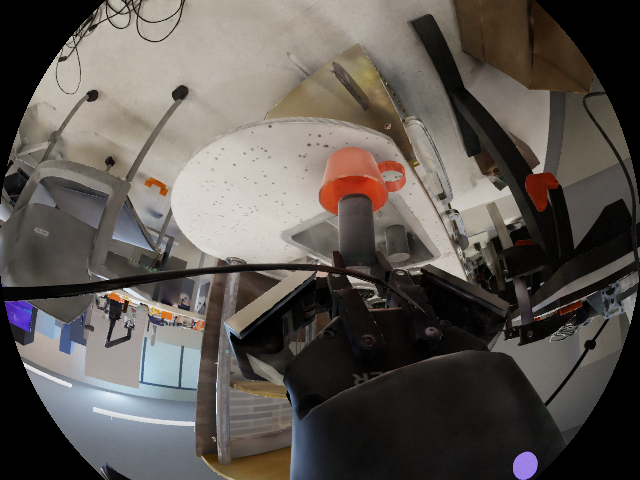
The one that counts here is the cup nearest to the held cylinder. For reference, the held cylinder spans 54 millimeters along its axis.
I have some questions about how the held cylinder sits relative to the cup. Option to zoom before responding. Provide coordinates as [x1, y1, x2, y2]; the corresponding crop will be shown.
[270, 130, 430, 290]
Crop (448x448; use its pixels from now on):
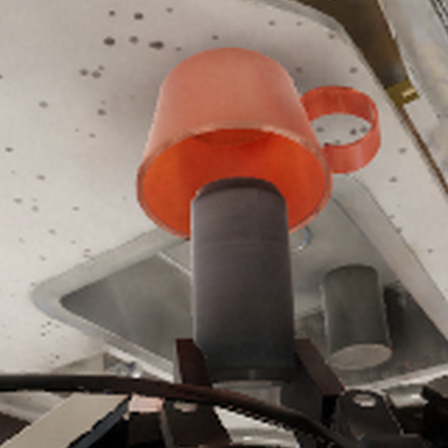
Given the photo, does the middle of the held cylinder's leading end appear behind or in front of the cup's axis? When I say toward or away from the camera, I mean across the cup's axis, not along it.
In front
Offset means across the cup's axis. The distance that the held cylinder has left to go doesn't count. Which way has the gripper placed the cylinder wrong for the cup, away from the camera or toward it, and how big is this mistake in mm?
Toward the camera, 4.2 mm.
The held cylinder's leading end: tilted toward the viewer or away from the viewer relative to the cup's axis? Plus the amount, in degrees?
15.2° toward
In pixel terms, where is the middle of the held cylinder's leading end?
(237, 193)
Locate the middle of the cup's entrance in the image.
(234, 192)
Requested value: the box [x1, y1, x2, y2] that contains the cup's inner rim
[143, 129, 325, 243]
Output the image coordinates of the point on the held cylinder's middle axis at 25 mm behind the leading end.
(242, 278)
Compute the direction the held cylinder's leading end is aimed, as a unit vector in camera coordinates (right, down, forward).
[0.00, -0.98, 0.22]
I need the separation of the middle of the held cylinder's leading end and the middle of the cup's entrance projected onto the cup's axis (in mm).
3.7
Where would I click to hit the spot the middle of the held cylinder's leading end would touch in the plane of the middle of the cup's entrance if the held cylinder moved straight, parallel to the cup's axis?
(237, 183)
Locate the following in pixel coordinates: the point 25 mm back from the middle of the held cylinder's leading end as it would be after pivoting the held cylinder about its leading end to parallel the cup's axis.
(242, 268)
